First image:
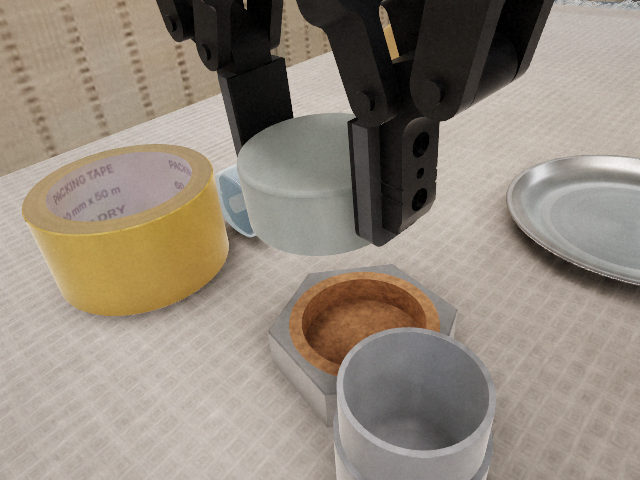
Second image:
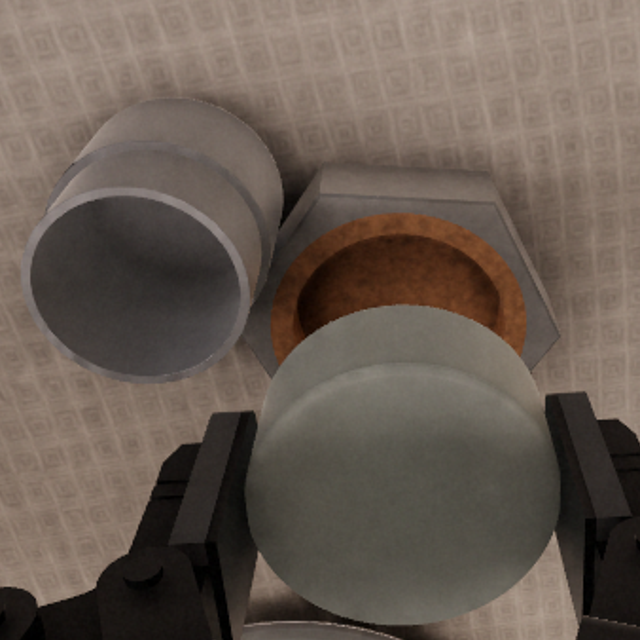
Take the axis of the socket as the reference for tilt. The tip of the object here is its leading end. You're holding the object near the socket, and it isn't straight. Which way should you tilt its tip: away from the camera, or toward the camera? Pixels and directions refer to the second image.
toward
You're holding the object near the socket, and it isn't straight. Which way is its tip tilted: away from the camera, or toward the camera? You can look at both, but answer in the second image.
away
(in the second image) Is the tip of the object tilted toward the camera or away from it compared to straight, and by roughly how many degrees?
Away from the camera, 4°
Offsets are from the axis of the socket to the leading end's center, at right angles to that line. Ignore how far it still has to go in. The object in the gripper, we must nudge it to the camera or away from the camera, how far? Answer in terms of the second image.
Away from the camera, 16.5 mm.
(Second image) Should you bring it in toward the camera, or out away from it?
Out away from it
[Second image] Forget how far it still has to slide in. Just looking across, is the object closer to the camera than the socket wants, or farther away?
closer
